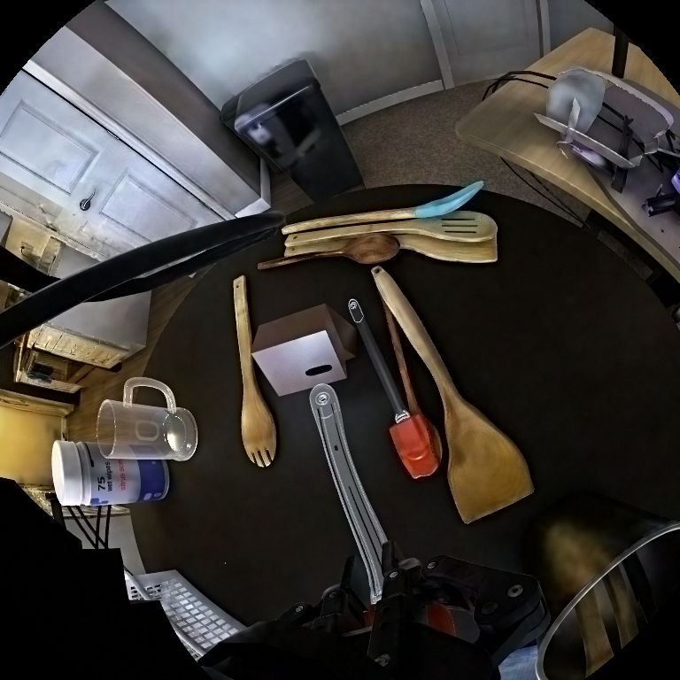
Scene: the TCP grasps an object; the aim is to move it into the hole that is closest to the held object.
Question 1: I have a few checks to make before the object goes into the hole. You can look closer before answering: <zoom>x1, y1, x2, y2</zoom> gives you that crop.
<zoom>260, 320, 390, 450</zoom>
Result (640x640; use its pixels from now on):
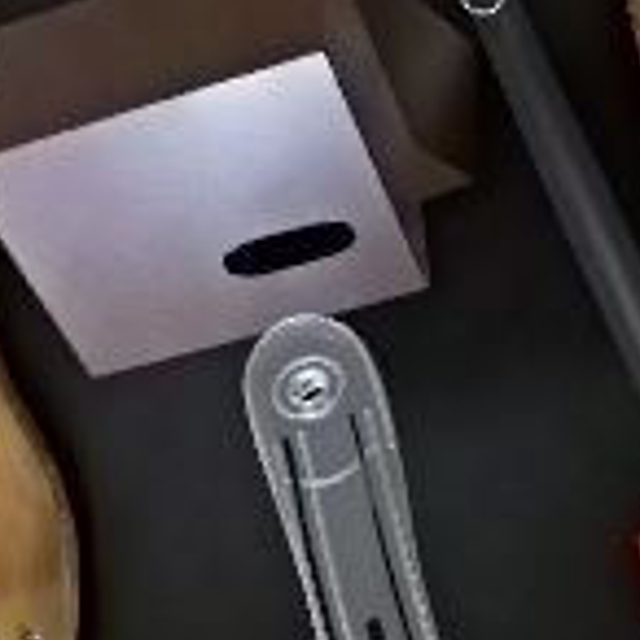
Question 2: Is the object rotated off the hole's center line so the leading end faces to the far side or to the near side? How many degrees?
6 degrees to the near side
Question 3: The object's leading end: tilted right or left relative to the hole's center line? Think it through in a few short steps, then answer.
Leading end at [290, 323]
50 mm back along its center line: [365, 564]
If it were straight, that would be at [291, 552]
The difference has a component of 74.6 px right
At about 6.62 px/mm, that's 74.6 / 6.62 = 11.3 mm
Its rear end leans asin(11.3 / 50) = 13° that way, so its leading end points left
Answer: left
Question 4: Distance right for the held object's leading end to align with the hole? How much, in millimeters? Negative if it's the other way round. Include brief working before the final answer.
Leading end at [290, 323], hole at [288, 249]
Gap along the axis ≈ 20.2 mm
Pushed straight in, it lands at [290, 248]
Its miss has a component of 1.4 px right
Scale that way ≈ 5.4 px/mm
Offset = 1.4 / 5.4 = 0.3 mm
Answer: -0.3
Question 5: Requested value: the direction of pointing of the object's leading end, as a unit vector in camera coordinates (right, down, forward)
[-0.27, -0.64, 0.71]
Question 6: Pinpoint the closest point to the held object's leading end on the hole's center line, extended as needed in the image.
[288, 324]
